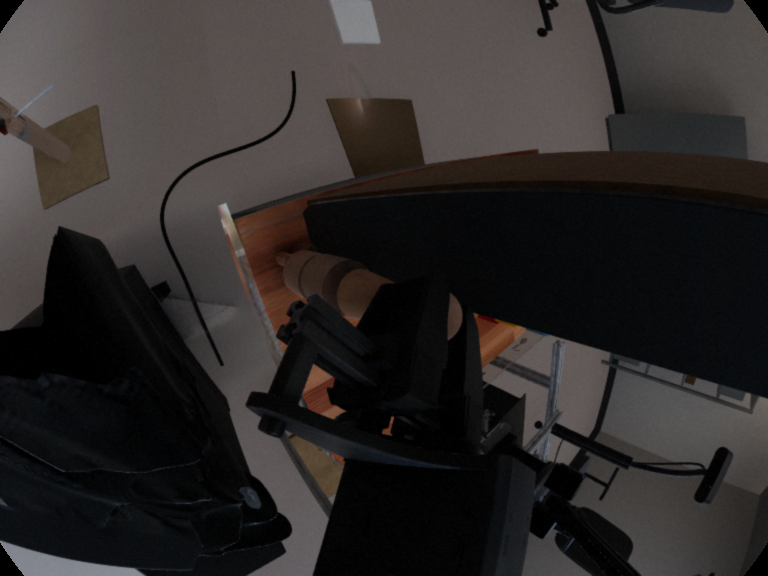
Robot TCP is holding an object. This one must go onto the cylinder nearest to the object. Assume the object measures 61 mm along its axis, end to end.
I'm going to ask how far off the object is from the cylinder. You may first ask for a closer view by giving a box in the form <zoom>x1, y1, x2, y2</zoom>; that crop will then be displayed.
<zoom>270, 170, 510, 410</zoom>
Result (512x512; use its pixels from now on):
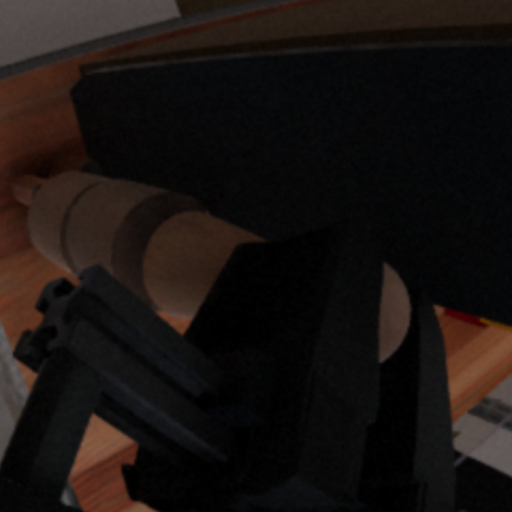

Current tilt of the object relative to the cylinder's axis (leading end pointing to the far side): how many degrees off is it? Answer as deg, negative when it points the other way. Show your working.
Leading end at (188, 264)
50 mm back along its center line: (347, 310)
If it were straight, that would be at (335, 324)
The difference has a component of 6.9 px to the far side
At about 4.05 px/mm, that's 6.9 / 4.05 = 1.7 mm
Its tail end leans asin(1.7 / 50) = 2° that way, so its leading end points to the near side
So: -2

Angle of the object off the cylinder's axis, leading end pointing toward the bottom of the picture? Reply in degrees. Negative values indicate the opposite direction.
3

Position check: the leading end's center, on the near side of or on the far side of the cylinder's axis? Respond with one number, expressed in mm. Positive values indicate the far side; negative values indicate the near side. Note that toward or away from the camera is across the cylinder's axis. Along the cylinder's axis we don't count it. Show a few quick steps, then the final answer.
Leading end at (188, 264), cylinder at (166, 252)
Gap along the axis ≈ 6.8 mm
Pushed straight on, it lands at (174, 258)
Its miss has a component of 8.9 px to the far side
Scale that way ≈ 3.65 px/mm
Offset = 8.9 / 3.65 = 2.4 mm
So: 2.4

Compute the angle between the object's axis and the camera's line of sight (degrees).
34°

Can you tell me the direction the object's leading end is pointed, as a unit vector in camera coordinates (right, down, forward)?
[-0.61, -0.14, 0.78]

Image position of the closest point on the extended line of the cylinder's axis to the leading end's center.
(180, 258)

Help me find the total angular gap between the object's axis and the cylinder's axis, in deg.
4°
